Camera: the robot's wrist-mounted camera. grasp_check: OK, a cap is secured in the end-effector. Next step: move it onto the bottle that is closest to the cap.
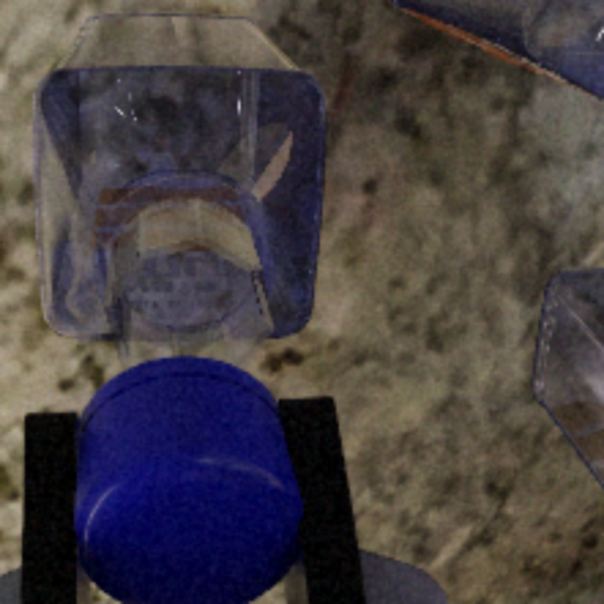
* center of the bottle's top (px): (189, 317)
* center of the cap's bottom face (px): (181, 444)
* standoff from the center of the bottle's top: 10 mm
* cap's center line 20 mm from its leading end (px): (190, 539)
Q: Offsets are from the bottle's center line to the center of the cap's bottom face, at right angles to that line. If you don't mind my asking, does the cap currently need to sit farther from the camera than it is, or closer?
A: closer
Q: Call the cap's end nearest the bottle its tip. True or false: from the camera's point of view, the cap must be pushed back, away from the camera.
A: False
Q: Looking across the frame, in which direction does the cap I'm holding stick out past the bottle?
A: To the left.
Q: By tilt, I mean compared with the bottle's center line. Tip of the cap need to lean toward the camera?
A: No
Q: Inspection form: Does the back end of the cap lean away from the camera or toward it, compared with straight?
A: The back end leans 6° away from the camera.
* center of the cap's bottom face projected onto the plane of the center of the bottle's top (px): (179, 409)
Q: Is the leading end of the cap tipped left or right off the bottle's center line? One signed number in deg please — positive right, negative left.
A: -1
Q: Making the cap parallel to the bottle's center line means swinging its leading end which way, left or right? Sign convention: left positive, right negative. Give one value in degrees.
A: -1
